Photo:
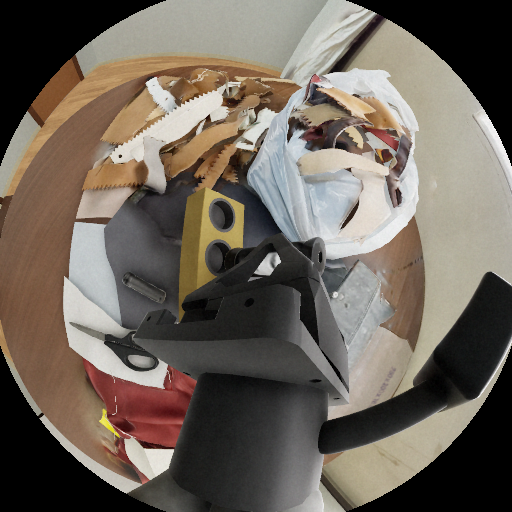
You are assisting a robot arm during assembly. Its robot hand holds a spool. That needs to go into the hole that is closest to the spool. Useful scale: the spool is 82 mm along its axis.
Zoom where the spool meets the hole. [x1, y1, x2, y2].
[170, 130, 370, 330]
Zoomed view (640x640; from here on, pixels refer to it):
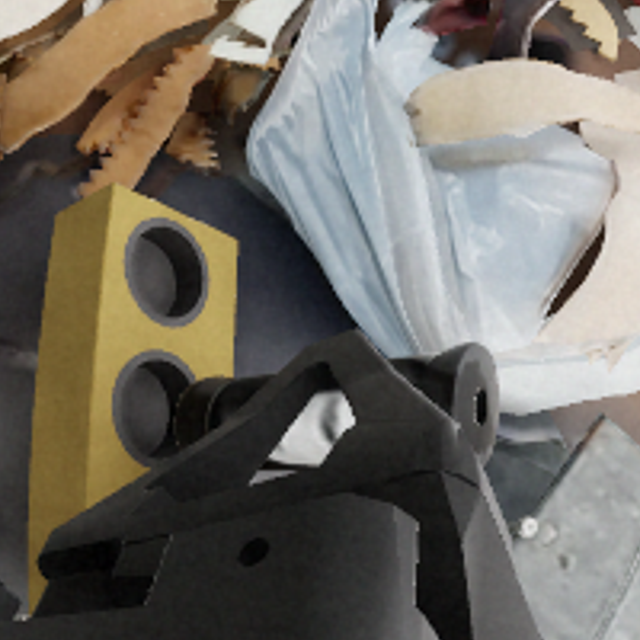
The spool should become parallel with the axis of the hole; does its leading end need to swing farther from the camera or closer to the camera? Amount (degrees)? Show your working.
If it were straight, the spool would be seen about 46° from end-on
It's seen about 42° from end-on
Its tail end leans 46 - 42 = 4° closer to the camera, so its leading end points farther from the camera
So: 4 degrees closer
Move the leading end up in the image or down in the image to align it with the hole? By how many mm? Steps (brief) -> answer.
Leading end at [210, 426], hole at [160, 408]
Gap along the axis ≈ 21.4 mm
Pushed straight in, it lands at [161, 429]
Its miss has a component of 20.7 px down in the image
Scale that way ≈ 3.2 px/mm
Offset = 20.7 / 3.2 = 6.5 mm
So: 6.5 mm up
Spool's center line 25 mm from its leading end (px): [275, 422]
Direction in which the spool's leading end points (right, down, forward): [-0.74, 0.07, 0.67]
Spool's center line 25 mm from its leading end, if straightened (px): [279, 421]
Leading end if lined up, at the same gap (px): [209, 403]
